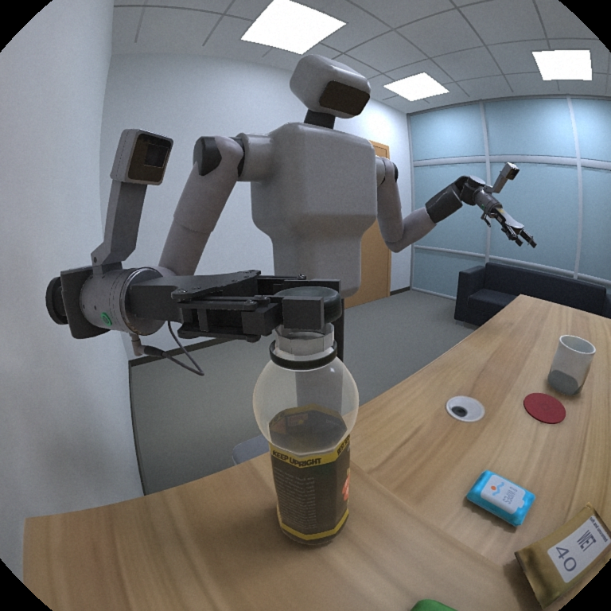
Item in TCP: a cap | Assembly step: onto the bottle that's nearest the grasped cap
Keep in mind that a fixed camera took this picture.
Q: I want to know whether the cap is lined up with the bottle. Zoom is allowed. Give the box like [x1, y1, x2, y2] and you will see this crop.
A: [240, 260, 360, 380]
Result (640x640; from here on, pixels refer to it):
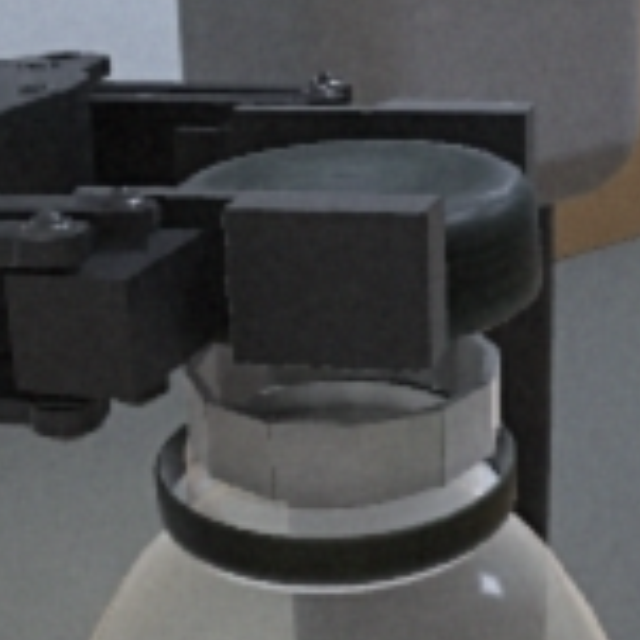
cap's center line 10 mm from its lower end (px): [347, 202]
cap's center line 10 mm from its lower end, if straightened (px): [349, 202]
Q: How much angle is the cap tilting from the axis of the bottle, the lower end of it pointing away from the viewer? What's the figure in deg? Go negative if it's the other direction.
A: -1
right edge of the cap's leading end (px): [540, 277]
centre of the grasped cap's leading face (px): [352, 289]
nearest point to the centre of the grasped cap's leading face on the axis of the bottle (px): [339, 289]
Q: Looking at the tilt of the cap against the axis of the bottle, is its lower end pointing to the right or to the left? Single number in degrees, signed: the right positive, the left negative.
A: 1
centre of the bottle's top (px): [342, 360]
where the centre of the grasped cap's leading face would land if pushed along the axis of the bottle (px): [355, 360]
